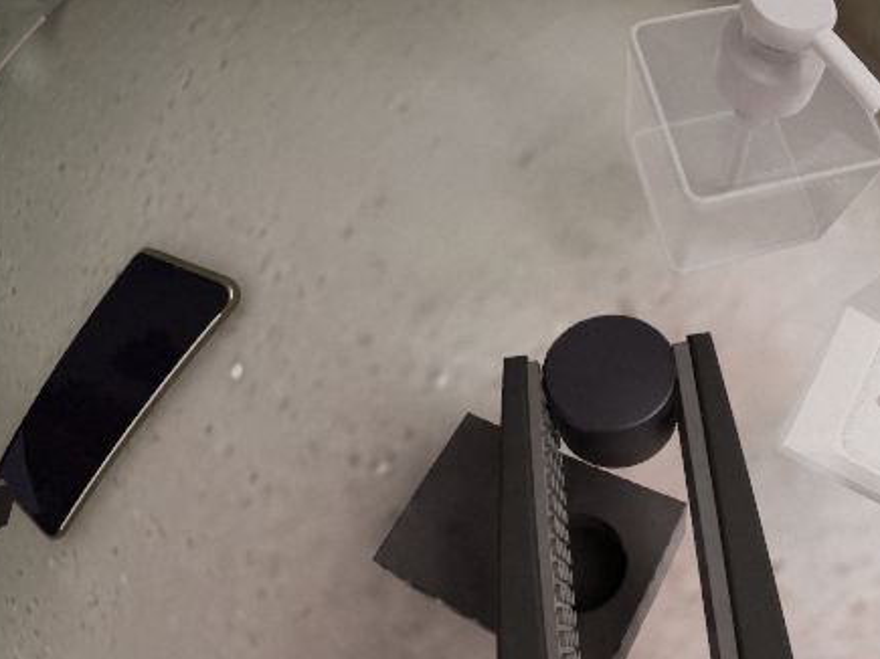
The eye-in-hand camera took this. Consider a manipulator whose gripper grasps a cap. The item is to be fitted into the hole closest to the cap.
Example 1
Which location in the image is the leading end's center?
(616, 411)
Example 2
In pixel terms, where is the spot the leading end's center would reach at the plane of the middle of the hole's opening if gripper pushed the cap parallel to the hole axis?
(626, 479)
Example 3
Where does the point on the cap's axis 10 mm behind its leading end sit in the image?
(613, 390)
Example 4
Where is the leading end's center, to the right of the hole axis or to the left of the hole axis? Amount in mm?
18.7 mm right
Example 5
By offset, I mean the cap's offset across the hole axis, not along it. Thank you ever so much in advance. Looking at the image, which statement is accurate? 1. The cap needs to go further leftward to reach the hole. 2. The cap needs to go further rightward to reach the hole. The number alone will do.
1
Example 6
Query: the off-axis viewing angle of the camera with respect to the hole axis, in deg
18
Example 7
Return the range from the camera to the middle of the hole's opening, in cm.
16.0 cm
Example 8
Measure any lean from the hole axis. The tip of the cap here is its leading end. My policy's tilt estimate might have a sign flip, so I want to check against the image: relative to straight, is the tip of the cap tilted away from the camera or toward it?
The tip is tilted away from the camera.
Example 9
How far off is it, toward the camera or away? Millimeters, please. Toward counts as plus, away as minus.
-18.2 mm
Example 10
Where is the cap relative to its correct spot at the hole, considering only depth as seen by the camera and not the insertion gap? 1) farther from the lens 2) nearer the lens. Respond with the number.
1
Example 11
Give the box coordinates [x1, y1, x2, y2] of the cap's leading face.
[556, 358, 677, 469]
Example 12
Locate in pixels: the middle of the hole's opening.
(572, 561)
